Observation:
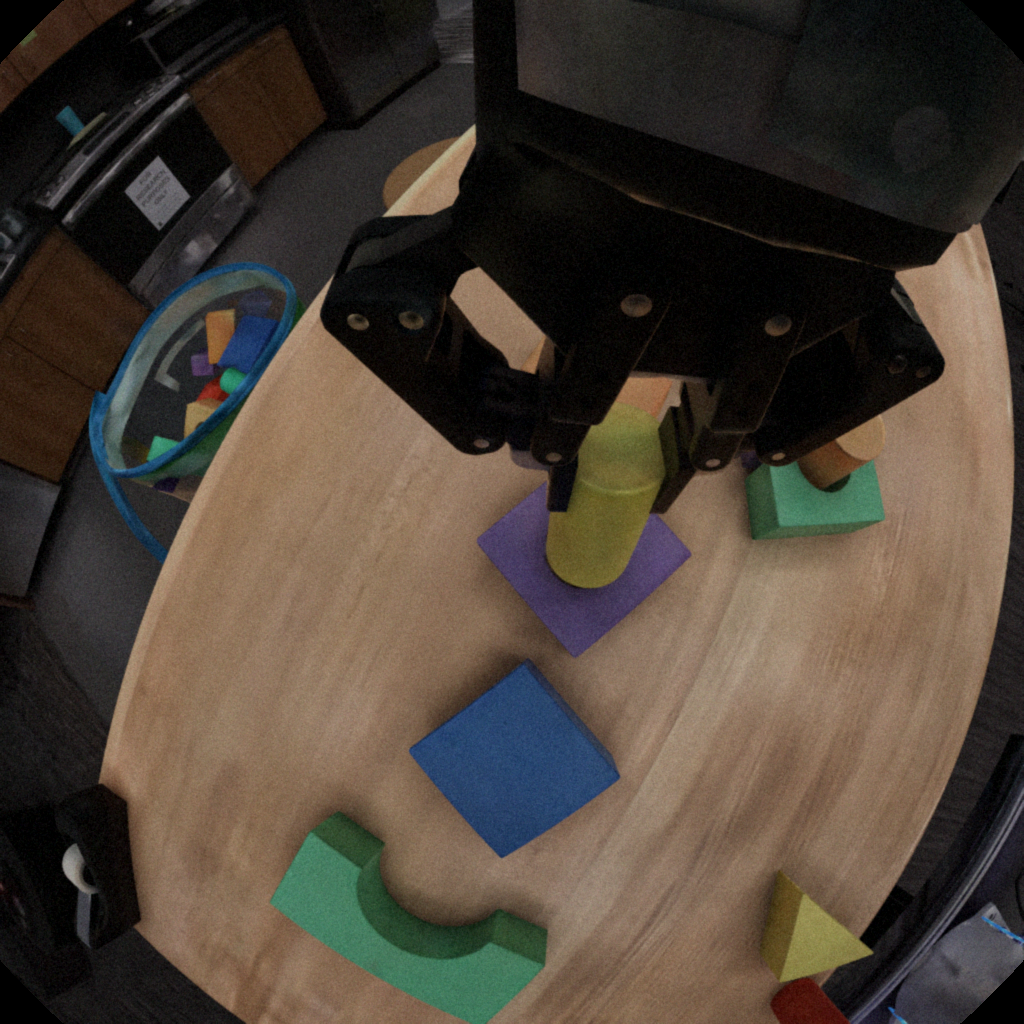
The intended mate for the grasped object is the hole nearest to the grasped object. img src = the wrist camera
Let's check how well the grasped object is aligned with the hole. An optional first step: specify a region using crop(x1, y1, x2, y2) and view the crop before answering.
crop(450, 410, 710, 670)
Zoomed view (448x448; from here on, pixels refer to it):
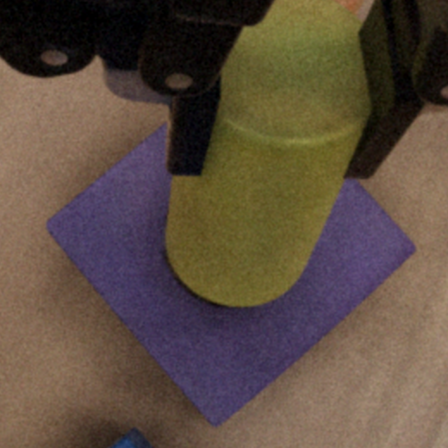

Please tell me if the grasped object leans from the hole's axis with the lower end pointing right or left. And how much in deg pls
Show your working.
Lower end at [237, 241]
50 mm back along its center line: [267, 133]
If it were straight, that would be at [250, 202]
The difference has a component of 20.9 px right
At about 4.78 px/mm, that's 20.9 / 4.78 = 4.4 mm
Its tail end leans asin(4.4 / 50) = 5° that way, so its lower end points left
So: 5° left

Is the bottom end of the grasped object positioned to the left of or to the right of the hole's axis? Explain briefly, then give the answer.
Lower end at [237, 241], hole at [231, 237]
Gap along the axis ≈ 10.4 mm
Pushed straight in, it lands at [235, 246]
Its miss has a component of 3.7 px right
Scale that way ≈ 3.6 px/mm
Offset = 3.7 / 3.6 = 1.0 mm
So: right

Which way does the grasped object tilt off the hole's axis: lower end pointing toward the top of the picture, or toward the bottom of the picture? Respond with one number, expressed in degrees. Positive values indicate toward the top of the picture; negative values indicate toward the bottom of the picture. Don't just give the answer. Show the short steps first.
Lower end at [237, 241]
50 mm back along its center line: [267, 133]
If it were straight, that would be at [250, 202]
The difference has a component of 71.7 px toward the top of the picture
At about 4.69 px/mm, that's 71.7 / 4.69 = 15.3 mm
Its tail end leans asin(15.3 / 50) = 18° that way, so its lower end points toward the bottom of the picture
So: -18

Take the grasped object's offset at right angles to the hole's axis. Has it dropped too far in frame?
Yes

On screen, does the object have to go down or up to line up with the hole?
Up
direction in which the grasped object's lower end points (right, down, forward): [0.01, 0.52, 0.85]
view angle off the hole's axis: 10°
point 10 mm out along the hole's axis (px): [233, 231]
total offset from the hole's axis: 2.8 mm
